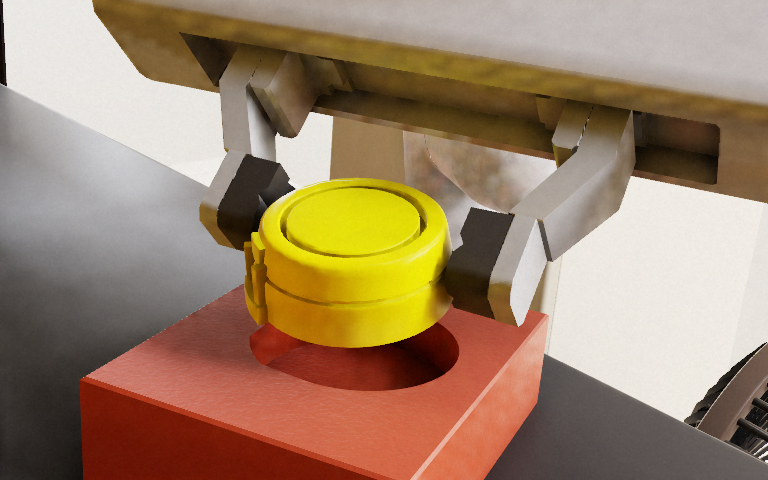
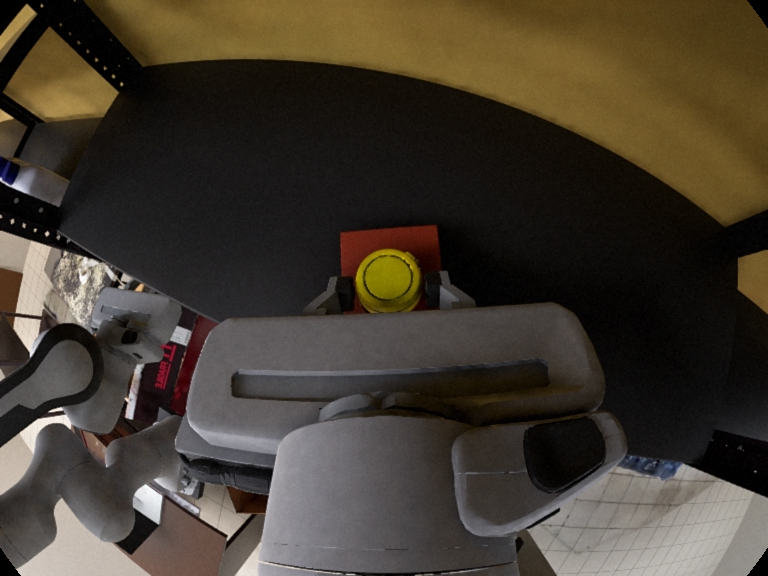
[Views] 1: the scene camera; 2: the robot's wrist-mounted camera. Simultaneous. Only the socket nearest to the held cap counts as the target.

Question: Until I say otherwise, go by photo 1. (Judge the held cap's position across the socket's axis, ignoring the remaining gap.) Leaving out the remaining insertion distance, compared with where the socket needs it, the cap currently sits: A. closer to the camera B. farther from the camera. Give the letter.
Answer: B

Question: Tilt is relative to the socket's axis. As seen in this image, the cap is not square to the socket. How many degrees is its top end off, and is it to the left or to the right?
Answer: 4.8 degrees, to the left

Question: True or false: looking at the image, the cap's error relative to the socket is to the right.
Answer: False

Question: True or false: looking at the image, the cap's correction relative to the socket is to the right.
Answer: True

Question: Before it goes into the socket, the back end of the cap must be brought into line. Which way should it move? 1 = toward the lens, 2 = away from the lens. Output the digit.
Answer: 2

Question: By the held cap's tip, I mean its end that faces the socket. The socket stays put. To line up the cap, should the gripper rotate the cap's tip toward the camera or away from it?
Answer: Rotate the tip 10.3° toward the camera.
